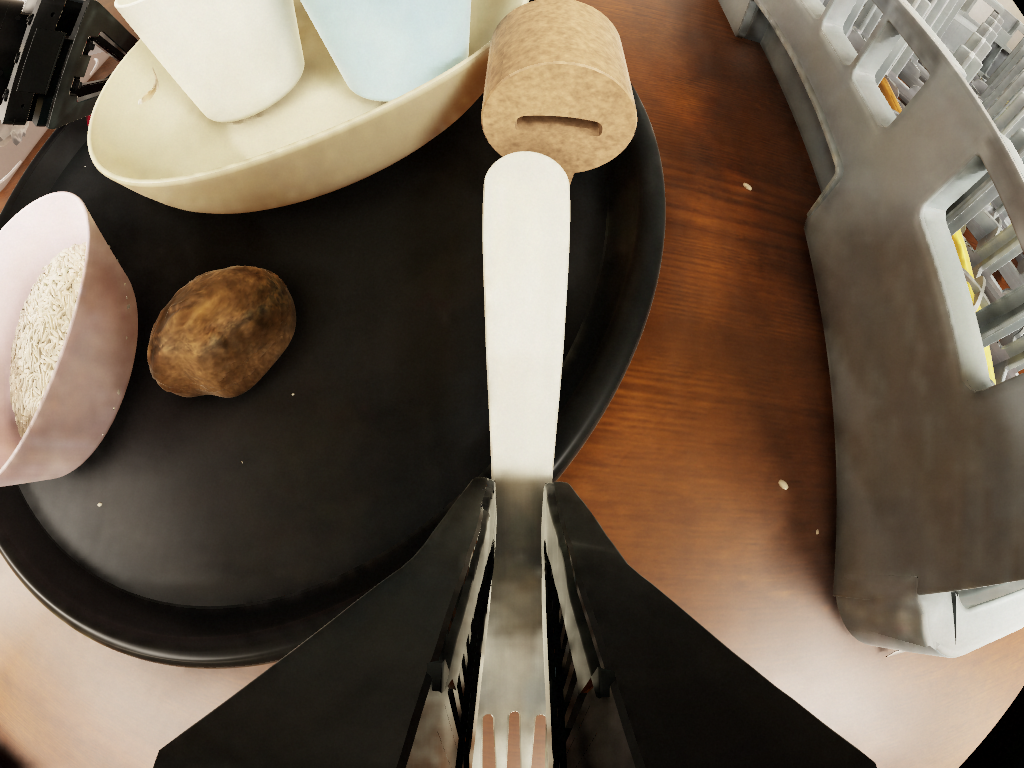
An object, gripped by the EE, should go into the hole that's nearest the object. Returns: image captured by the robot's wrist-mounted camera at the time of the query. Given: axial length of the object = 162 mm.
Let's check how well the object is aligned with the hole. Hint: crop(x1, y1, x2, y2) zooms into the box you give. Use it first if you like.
crop(360, 50, 700, 390)
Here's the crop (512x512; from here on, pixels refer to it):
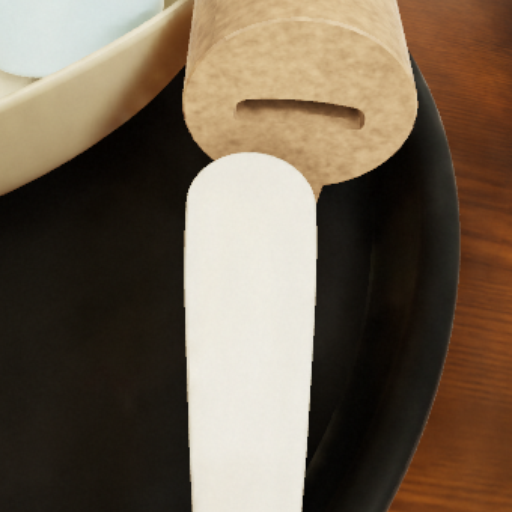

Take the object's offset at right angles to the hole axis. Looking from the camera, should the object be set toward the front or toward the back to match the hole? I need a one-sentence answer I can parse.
It should be set toward the front.

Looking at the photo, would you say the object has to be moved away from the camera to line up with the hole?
No

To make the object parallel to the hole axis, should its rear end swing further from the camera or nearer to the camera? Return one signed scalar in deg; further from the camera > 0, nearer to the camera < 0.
-6

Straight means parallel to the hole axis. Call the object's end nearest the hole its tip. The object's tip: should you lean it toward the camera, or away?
away
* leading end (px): (252, 155)
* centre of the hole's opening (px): (300, 112)
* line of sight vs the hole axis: 42°
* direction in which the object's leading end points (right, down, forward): [0.03, -0.98, 0.19]
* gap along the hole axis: 6.5 mm
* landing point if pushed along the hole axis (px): (252, 131)
